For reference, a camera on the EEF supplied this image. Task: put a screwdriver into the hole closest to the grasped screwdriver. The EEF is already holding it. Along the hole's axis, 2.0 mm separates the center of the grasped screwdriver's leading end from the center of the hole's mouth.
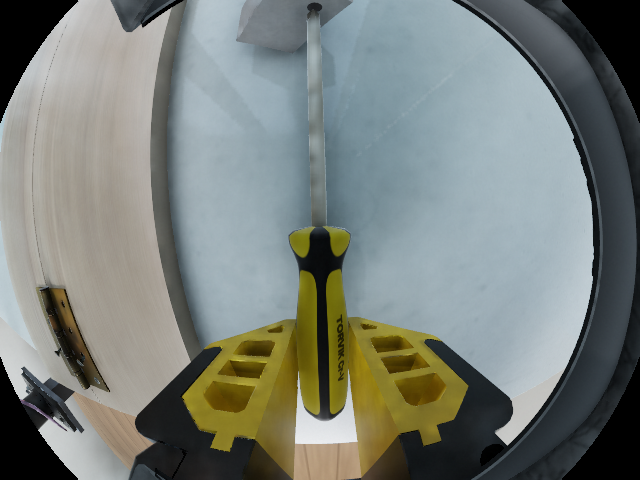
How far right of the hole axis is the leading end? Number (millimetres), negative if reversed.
-0.7

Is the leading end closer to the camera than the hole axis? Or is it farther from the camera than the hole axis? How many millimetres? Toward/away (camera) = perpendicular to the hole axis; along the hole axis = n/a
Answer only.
farther, 0.2 mm

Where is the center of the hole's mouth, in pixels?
[314, 7]

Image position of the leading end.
[313, 10]

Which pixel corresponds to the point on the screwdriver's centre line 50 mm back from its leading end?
[315, 108]

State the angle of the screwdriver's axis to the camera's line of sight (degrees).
43 degrees

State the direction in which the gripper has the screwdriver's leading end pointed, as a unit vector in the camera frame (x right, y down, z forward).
[-0.03, -0.99, -0.16]

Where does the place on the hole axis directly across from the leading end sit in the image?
[314, 10]

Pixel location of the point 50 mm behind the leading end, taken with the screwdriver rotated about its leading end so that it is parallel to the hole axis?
[315, 108]

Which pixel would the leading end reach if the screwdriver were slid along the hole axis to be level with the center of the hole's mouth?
[313, 7]
